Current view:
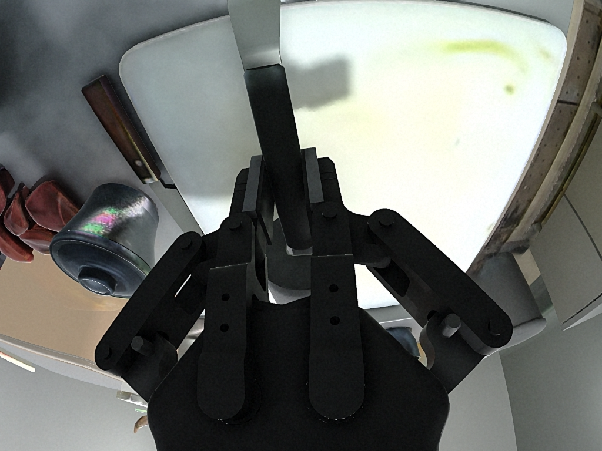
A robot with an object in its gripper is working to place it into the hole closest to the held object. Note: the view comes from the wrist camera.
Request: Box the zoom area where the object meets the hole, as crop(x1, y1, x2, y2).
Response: crop(230, 130, 400, 300)
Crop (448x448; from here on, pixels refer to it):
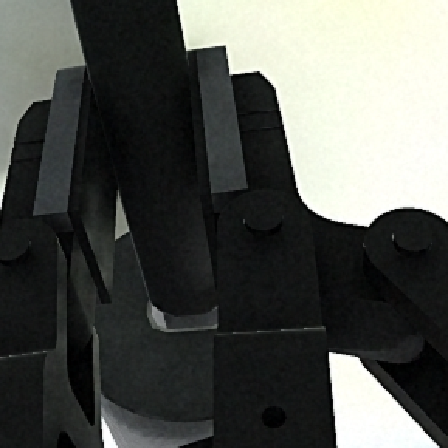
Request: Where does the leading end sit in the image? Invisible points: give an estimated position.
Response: x=190, y=303
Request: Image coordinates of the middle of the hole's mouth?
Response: x=190, y=306
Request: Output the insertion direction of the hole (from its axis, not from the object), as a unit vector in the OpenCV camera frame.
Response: [0.12, 0.62, 0.78]
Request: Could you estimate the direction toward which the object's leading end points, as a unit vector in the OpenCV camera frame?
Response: [0.14, 0.67, 0.73]
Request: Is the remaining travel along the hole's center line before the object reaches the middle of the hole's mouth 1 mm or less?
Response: no
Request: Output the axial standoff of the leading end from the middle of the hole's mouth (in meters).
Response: 0.013 m
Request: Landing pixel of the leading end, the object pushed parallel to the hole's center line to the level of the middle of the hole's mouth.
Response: x=197, y=334
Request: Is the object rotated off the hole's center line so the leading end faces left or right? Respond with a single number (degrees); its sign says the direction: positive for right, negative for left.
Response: 1
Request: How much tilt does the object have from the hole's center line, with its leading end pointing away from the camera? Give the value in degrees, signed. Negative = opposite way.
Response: -4
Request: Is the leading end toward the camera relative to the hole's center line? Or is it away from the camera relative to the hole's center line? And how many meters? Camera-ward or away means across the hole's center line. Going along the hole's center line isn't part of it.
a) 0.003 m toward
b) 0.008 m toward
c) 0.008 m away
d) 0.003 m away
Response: b
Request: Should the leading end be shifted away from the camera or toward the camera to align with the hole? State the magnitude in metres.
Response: away, 0.008 m
